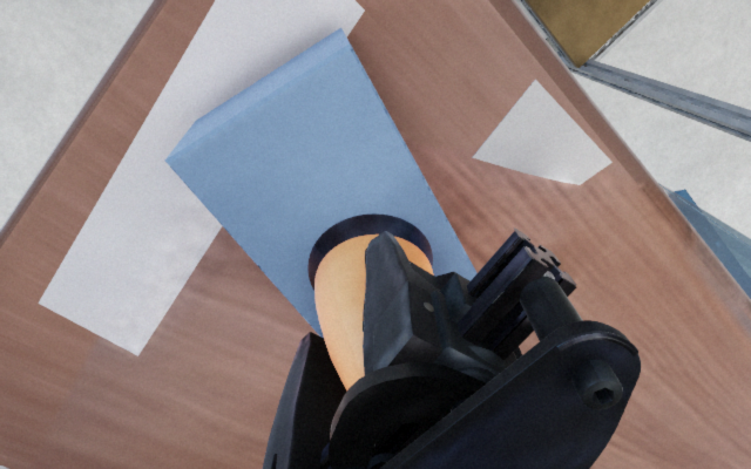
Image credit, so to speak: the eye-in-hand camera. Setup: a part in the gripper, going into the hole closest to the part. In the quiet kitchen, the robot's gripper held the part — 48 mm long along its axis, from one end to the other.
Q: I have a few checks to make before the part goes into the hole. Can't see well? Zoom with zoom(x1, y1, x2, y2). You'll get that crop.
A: zoom(300, 180, 530, 410)
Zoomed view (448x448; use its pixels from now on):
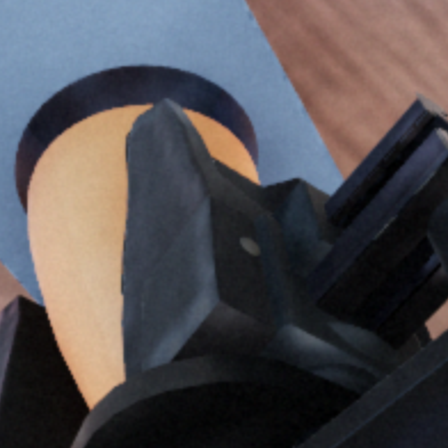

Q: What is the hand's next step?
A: Move the part 3.7 mm toward the camera. Then slide it straight in.
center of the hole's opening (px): (138, 171)
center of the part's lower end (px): (143, 197)
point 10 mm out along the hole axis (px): (145, 209)
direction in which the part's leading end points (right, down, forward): [-0.10, -0.51, 0.86]
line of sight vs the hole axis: 35°
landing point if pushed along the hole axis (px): (141, 190)
